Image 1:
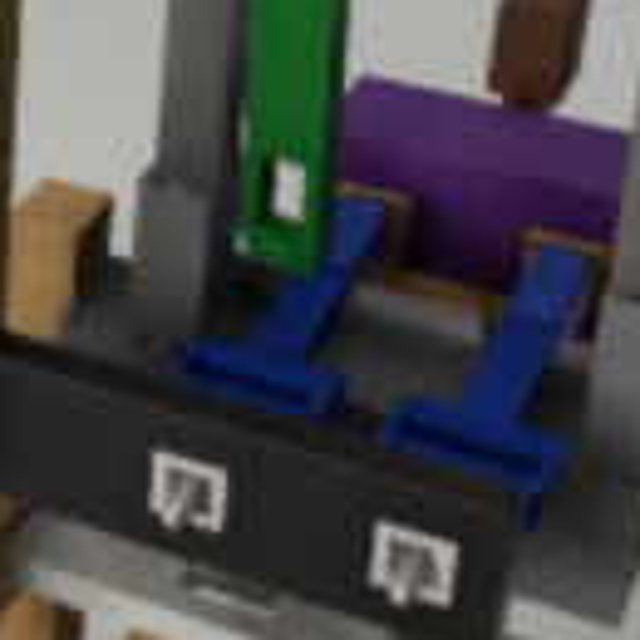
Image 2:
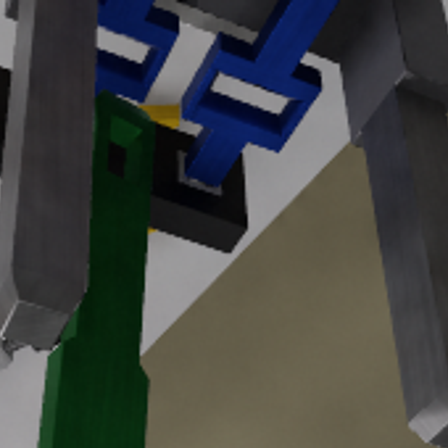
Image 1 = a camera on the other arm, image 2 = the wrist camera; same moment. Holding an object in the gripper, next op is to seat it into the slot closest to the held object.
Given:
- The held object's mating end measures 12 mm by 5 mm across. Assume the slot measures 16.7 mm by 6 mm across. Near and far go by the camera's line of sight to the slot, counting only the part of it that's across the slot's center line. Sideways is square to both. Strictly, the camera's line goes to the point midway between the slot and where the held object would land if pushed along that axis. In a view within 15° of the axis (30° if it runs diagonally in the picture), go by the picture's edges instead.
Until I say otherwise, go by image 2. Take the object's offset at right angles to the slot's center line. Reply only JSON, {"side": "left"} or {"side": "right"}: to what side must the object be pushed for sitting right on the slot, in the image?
{"side": "left"}
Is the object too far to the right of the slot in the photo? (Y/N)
Y
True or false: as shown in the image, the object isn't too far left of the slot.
True
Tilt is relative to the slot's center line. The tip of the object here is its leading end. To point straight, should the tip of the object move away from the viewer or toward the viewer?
away
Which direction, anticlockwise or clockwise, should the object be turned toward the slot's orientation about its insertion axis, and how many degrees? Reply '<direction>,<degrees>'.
anticlockwise,10
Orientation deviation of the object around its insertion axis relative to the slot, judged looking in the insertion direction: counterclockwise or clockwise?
clockwise
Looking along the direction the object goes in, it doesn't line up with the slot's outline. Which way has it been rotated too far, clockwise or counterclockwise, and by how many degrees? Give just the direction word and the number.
clockwise 10
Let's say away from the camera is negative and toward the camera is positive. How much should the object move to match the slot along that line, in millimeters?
-1.9 mm
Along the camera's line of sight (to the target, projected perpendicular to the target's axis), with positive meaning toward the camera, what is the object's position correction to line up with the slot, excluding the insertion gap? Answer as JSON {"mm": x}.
{"mm": -1.9}
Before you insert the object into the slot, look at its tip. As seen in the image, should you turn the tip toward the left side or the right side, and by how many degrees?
The left side, 3 degrees
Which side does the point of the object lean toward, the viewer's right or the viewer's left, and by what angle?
The viewer's right, 3°
